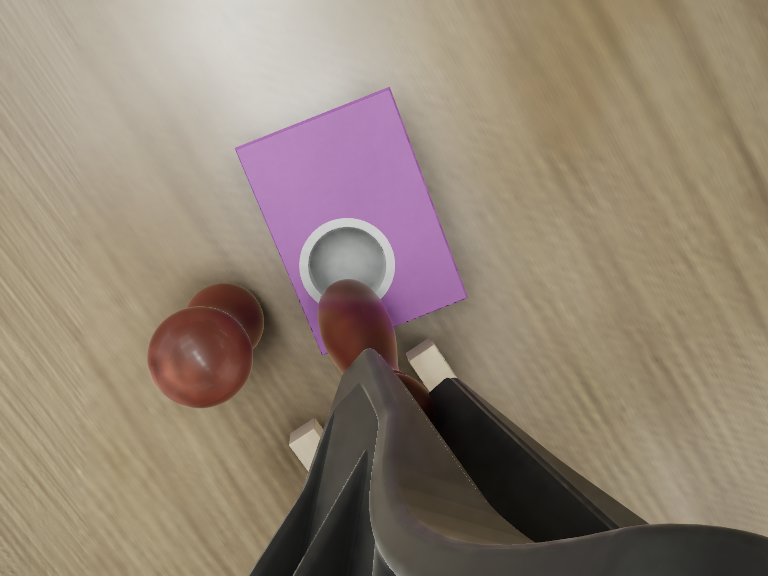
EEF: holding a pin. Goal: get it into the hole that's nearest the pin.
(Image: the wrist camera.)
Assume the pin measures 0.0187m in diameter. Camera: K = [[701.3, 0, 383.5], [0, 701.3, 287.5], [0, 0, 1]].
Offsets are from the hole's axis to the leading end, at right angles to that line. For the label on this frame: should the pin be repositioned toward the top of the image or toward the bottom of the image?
Top
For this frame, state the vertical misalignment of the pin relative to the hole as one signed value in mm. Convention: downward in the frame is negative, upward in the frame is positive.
-10.8 mm
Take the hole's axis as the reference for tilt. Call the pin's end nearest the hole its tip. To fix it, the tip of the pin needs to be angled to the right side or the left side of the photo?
It needs to be angled to the right side.
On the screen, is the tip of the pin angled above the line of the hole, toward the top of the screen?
Yes
